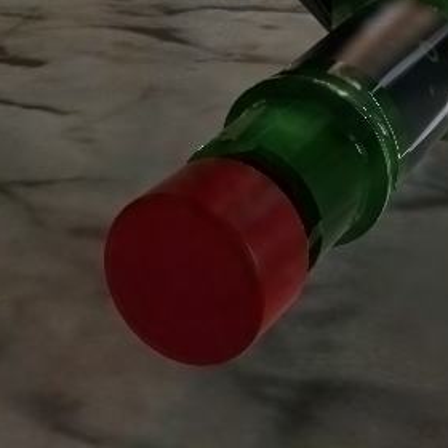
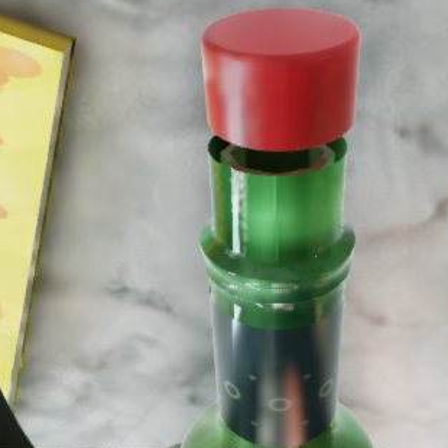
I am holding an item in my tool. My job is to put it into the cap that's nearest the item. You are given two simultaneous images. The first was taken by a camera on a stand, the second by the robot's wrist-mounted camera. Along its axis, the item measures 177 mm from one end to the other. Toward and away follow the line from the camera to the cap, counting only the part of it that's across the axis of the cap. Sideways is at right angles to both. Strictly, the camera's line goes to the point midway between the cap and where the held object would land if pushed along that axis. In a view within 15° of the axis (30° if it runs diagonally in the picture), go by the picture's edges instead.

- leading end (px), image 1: (247, 215)
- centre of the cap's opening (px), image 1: (229, 239)
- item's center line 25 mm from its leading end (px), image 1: (324, 142)
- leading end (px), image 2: (277, 144)
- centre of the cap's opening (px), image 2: (280, 116)
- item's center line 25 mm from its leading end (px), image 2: (277, 271)
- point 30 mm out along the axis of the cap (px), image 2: (281, 262)
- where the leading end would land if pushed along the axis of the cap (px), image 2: (277, 122)
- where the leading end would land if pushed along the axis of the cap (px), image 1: (234, 226)

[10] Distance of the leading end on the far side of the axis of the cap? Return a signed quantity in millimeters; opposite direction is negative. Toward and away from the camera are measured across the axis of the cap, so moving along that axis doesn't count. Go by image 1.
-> -2.0

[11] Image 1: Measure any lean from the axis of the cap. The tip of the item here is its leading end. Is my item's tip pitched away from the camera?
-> Yes.

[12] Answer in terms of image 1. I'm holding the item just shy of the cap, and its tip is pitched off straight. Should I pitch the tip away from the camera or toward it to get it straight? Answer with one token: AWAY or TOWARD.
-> TOWARD

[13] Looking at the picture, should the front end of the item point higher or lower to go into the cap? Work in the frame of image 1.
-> higher

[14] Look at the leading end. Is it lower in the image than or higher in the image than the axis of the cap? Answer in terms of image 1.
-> higher

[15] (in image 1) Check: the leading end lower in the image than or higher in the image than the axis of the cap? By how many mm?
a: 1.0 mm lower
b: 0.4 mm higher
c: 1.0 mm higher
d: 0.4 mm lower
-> c
